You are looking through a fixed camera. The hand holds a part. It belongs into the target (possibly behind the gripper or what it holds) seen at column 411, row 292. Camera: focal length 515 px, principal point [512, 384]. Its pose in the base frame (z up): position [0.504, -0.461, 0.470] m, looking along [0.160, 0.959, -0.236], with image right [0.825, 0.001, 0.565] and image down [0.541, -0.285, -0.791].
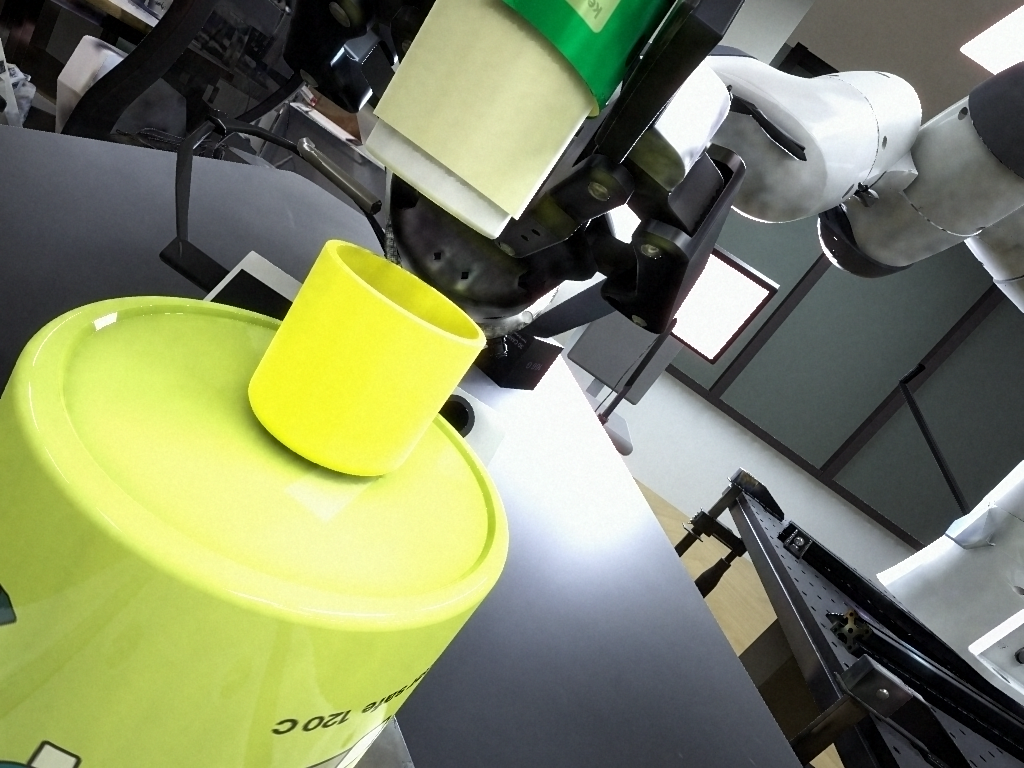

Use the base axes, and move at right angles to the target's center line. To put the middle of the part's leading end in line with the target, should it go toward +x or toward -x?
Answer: +x
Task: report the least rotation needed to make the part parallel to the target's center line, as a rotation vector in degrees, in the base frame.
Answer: [0, -1, 0]
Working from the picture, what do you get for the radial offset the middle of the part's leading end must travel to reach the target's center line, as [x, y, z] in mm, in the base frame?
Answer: [5.3, 0.0, 0.0]
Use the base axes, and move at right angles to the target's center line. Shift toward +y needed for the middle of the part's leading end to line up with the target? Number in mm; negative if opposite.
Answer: 0.0
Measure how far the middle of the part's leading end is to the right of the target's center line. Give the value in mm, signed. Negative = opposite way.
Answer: -5.2
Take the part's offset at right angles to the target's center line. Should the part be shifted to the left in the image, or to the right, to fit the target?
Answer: It should be shifted to the right.
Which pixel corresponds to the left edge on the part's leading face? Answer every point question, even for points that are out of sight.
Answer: [363, 147]
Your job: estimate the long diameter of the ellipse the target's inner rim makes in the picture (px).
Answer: 168 px
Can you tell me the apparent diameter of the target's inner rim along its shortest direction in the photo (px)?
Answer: 33 px
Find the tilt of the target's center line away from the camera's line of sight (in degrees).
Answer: 79 deg
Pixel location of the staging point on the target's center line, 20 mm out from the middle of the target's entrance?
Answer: [475, 189]
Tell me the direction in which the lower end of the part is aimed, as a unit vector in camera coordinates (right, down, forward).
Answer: [-0.57, 0.78, 0.24]
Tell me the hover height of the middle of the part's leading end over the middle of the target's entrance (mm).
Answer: 15.1 mm
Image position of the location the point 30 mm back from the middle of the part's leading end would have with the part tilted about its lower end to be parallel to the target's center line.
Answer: [538, 20]
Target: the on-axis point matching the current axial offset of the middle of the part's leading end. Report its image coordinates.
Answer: [459, 215]
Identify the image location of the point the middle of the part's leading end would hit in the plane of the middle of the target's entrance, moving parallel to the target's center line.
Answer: [384, 274]
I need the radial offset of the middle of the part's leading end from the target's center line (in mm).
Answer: 5.3 mm
